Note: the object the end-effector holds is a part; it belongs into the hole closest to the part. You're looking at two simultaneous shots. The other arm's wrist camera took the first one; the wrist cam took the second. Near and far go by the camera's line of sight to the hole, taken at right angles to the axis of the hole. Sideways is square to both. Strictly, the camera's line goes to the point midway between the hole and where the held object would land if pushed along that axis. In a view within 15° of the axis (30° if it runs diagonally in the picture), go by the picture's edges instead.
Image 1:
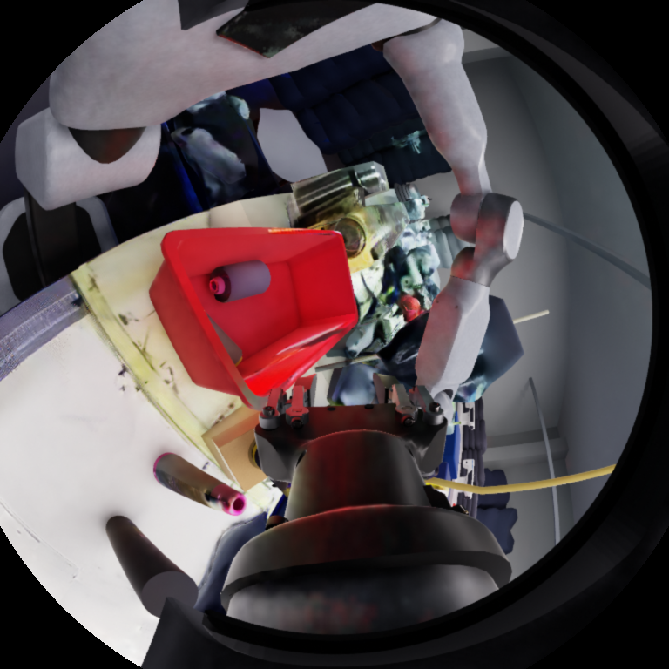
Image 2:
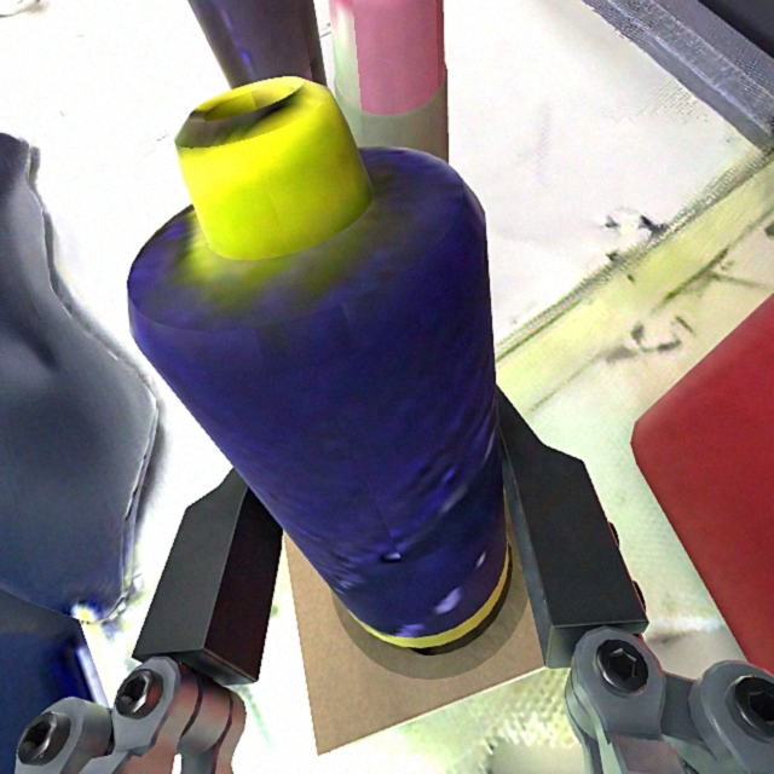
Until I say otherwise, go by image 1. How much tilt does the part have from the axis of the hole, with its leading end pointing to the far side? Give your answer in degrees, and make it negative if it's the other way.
10

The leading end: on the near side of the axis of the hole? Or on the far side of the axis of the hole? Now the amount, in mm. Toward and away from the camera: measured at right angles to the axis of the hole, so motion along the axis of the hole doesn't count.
near side, 0.2 mm

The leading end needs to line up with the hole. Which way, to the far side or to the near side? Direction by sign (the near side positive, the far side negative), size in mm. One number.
-0.2

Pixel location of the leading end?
(269, 452)

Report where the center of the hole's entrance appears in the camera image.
(267, 450)

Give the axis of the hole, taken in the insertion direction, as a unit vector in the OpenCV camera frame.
[-0.68, -0.07, 0.73]

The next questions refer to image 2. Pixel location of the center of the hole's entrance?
(424, 555)

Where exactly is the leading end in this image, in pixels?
(417, 548)

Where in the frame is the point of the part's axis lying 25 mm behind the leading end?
(404, 511)

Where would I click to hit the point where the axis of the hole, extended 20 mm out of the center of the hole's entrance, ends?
(407, 539)

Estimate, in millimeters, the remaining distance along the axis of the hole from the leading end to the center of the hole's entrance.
7.0 mm

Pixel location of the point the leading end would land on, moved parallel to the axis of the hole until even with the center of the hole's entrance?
(423, 553)

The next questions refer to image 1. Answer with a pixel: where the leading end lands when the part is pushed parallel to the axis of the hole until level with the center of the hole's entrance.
(267, 451)

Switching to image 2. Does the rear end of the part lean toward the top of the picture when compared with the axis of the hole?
yes
